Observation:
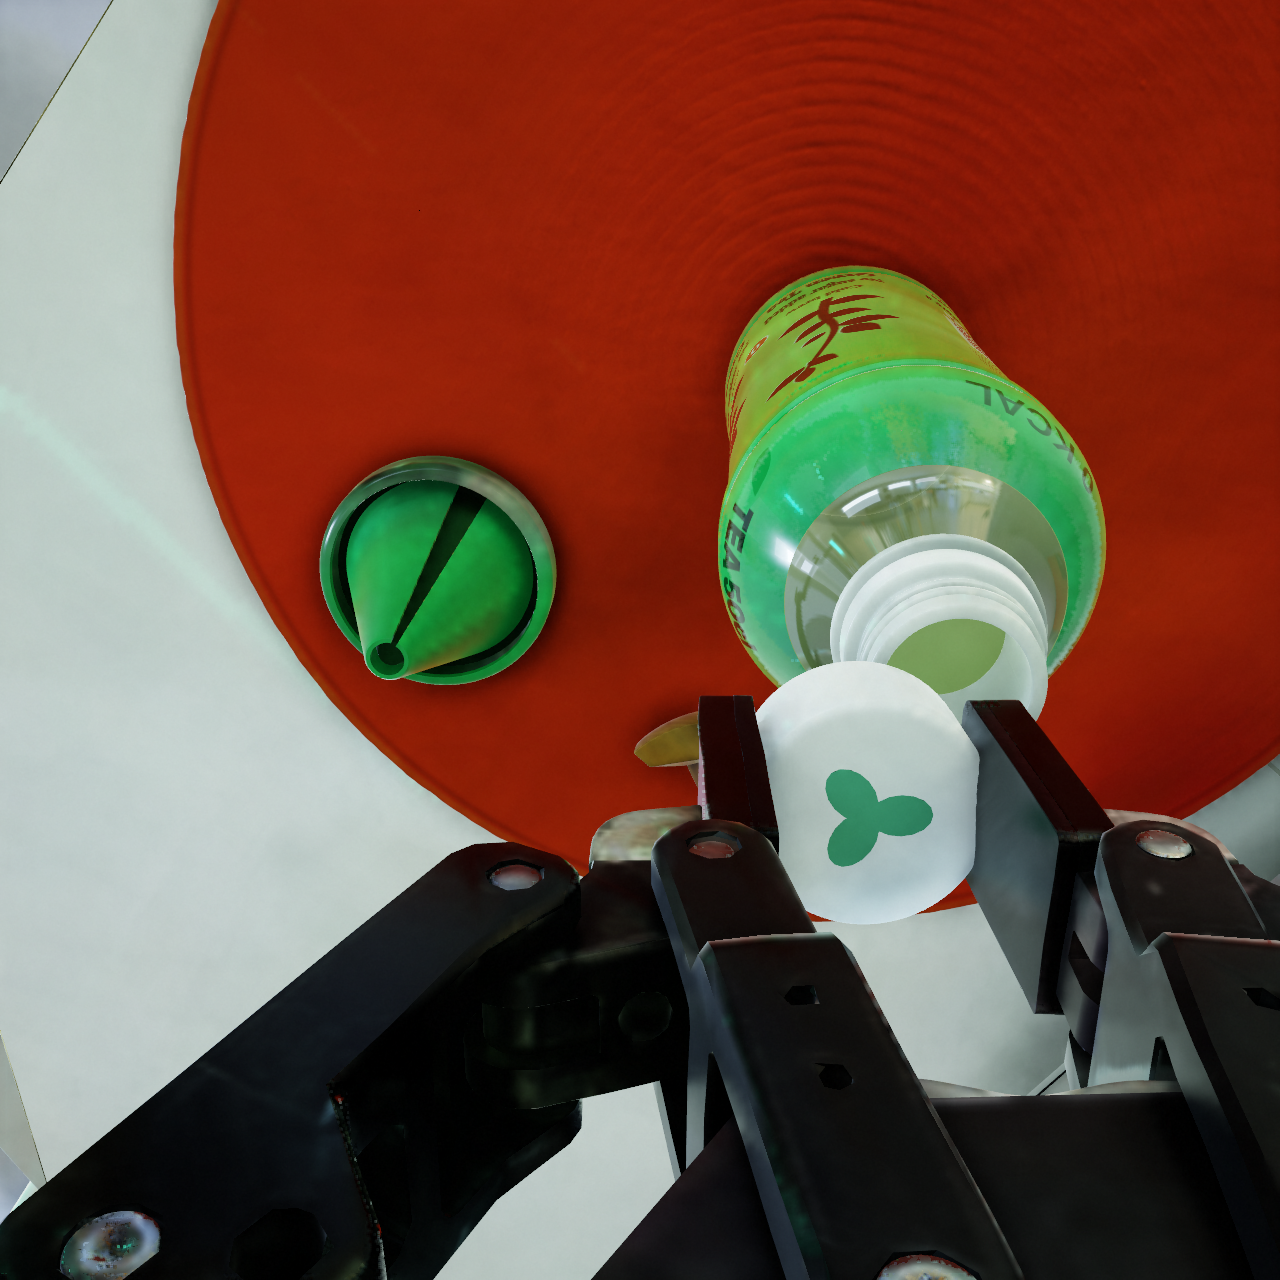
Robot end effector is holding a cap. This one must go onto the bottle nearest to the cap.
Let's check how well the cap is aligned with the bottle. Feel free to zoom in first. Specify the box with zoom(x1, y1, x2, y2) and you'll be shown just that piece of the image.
zoom(580, 360, 1160, 940)
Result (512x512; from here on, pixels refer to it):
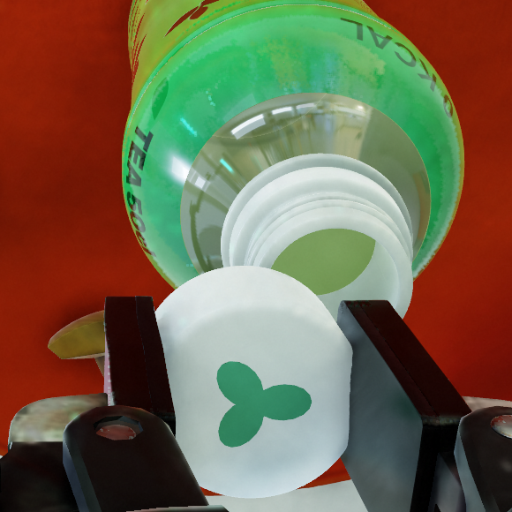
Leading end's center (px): (238, 360)
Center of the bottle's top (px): (332, 290)
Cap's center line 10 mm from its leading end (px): (249, 385)
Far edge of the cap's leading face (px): (263, 447)
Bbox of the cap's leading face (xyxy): [137, 263, 339, 451]
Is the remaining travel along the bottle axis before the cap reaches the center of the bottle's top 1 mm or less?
No
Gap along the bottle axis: 1.34 cm
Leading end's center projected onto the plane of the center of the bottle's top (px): (231, 320)
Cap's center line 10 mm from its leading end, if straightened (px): (243, 393)
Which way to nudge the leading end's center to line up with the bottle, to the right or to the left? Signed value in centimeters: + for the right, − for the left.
1.65
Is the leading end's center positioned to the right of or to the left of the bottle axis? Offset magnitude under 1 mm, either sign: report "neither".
Left
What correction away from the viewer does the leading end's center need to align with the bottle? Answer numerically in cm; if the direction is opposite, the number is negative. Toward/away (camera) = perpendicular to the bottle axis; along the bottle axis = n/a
-0.10
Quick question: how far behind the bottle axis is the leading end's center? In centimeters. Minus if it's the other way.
0.10
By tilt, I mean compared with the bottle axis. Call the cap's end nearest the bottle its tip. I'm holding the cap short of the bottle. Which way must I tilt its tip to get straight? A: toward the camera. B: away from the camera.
A
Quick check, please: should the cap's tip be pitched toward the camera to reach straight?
Yes
